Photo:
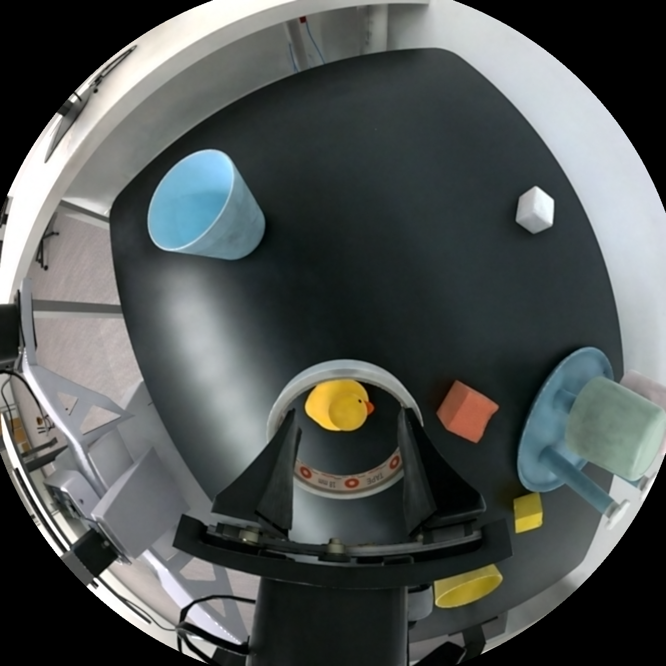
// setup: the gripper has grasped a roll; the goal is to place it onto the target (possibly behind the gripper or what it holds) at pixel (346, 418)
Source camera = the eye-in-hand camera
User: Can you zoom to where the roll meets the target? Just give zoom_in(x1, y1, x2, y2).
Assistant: zoom_in(210, 310, 460, 560)
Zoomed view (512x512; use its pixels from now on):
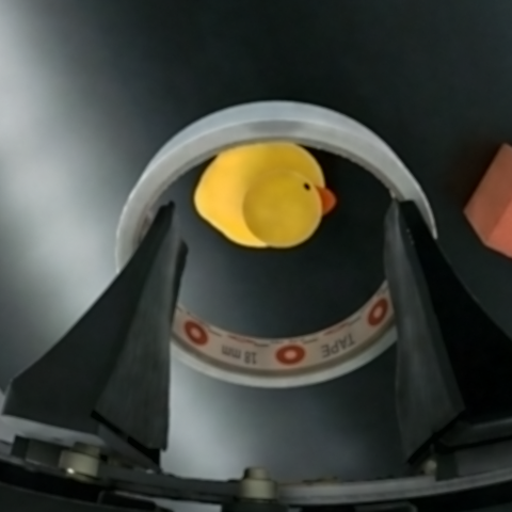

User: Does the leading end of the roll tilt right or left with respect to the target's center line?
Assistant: Left
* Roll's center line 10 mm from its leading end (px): [276, 260]
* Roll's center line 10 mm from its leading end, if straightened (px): [273, 258]

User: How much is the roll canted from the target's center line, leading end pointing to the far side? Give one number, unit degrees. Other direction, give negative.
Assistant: -3

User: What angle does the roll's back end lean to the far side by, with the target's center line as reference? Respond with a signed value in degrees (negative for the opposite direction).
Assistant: 3
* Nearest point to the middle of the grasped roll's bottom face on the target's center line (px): [275, 245]
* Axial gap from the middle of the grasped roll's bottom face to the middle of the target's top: 17.5 mm
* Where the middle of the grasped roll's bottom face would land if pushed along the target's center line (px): [279, 221]
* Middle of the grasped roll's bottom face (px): [275, 243]
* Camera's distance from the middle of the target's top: 17.1 cm

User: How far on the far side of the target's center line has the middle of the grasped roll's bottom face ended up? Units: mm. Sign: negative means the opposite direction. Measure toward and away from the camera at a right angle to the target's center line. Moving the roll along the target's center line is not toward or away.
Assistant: -0.6
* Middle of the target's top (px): [279, 222]
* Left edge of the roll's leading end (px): [129, 226]
